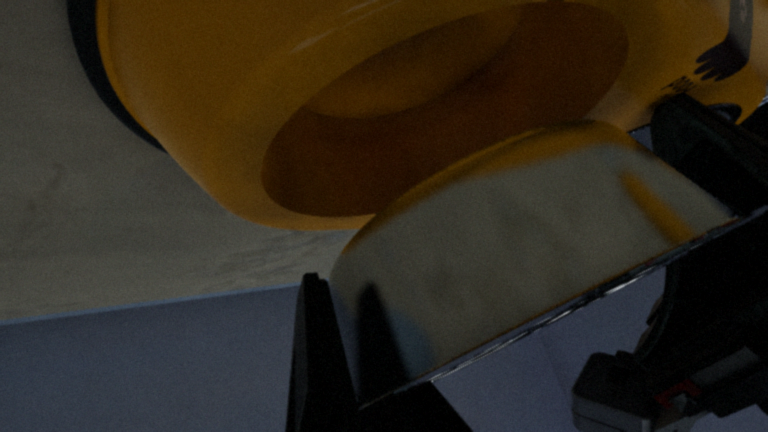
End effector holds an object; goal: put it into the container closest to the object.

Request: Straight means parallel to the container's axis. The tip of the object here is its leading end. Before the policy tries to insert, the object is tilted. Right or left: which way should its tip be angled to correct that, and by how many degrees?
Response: Right, 8 degrees
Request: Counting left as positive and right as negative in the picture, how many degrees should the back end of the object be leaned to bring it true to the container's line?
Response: 8°
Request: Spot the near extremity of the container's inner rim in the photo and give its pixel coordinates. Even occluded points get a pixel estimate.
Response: [403, 38]
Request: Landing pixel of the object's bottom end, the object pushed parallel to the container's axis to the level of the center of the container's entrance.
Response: [438, 142]
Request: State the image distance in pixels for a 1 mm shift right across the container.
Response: 2.9
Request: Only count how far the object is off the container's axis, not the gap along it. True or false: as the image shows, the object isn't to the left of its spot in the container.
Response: False
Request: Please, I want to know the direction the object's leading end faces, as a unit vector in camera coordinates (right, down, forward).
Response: [-0.42, -0.84, 0.34]
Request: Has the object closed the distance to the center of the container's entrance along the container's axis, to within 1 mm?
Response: No
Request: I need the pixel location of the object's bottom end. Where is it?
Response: [465, 212]
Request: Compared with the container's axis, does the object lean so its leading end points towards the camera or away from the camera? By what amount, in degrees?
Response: 2° away
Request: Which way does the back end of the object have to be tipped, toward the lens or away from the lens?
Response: Away from the lens
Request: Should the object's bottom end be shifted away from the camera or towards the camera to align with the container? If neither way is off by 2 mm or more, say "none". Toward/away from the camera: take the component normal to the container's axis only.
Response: none
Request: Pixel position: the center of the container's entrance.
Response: [442, 141]
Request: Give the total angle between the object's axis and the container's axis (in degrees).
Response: 8
